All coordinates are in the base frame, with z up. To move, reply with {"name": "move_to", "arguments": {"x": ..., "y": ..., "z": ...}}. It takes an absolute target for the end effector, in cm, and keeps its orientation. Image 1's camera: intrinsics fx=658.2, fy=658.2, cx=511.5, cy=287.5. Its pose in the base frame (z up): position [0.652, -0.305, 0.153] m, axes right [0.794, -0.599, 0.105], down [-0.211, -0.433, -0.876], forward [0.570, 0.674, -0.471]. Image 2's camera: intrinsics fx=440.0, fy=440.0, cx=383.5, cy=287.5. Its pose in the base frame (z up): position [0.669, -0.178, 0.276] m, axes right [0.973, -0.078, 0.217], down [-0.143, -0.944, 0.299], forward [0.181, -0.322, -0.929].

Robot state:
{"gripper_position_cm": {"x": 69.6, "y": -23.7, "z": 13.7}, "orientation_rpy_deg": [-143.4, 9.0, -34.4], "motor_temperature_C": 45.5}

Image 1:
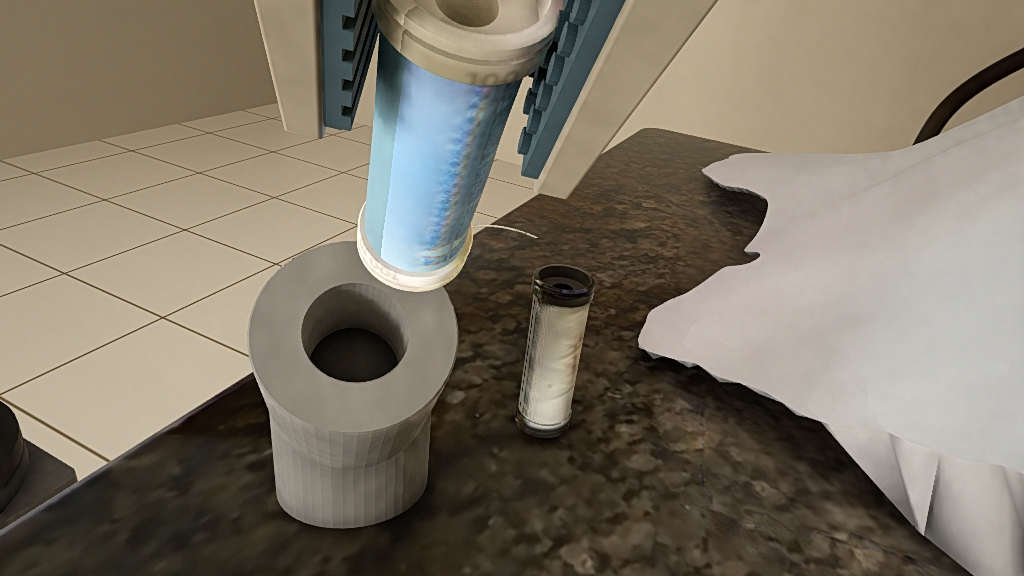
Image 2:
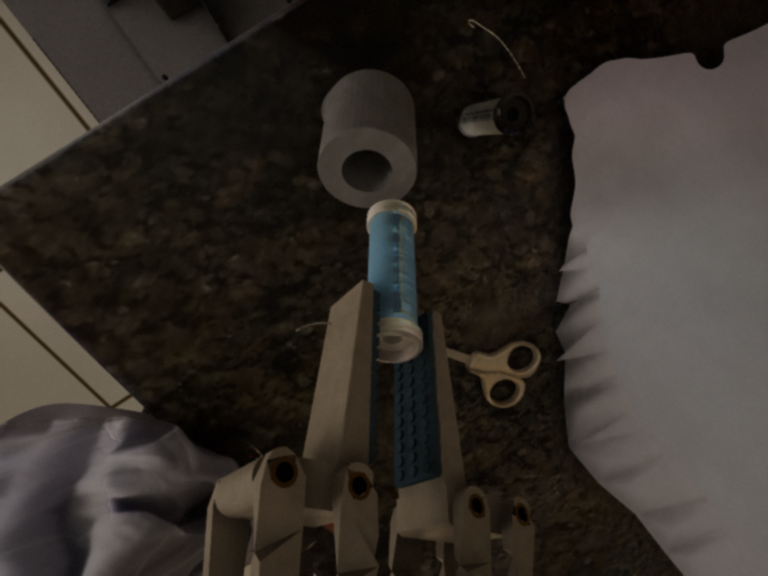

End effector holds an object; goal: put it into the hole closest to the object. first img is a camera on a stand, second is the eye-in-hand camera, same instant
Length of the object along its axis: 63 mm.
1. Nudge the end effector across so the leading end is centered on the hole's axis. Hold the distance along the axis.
{"name": "move_to", "arguments": {"x": 68.5, "y": -23.8, "z": 13.3}}
